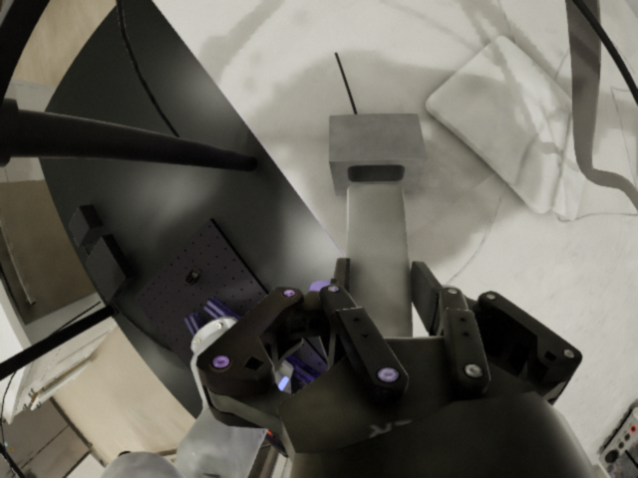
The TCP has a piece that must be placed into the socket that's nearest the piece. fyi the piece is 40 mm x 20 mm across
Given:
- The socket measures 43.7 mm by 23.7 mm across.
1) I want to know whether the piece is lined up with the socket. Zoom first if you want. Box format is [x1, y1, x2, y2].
[290, 80, 560, 350]
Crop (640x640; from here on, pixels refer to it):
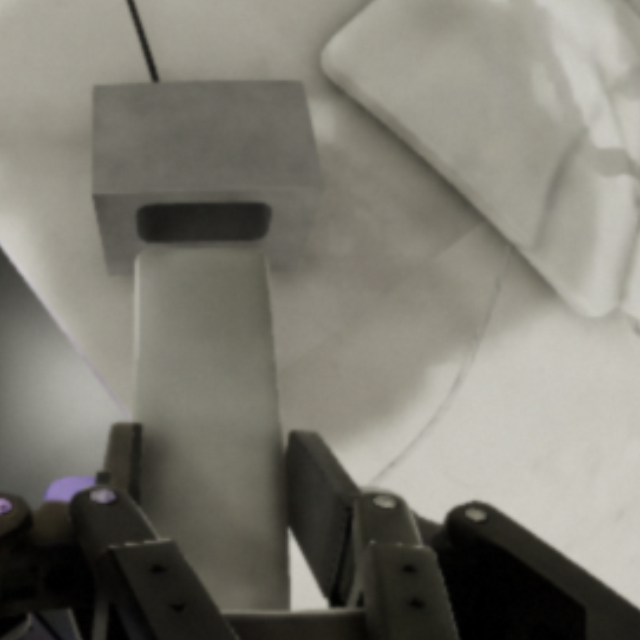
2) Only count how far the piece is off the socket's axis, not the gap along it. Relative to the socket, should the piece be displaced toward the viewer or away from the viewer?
Away from the viewer
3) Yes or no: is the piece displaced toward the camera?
Yes
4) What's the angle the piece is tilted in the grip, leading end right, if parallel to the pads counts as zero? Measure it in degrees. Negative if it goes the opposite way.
0
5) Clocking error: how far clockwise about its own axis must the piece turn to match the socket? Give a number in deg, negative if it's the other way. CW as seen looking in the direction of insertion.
0
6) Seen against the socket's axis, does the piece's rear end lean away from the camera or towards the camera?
towards
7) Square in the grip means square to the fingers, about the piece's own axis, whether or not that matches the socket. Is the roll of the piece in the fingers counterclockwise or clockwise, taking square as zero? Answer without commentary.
counterclockwise
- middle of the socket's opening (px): [203, 223]
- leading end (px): [200, 260]
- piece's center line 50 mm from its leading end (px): [206, 412]
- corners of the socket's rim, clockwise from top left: [134, 204], [274, 201], [266, 240], [138, 243]
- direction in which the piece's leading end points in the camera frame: [0.06, -0.90, 0.43]
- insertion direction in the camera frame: [0.03, -0.94, 0.33]
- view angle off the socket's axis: 58°
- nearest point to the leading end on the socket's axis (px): [206, 267]
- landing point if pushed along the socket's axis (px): [197, 215]
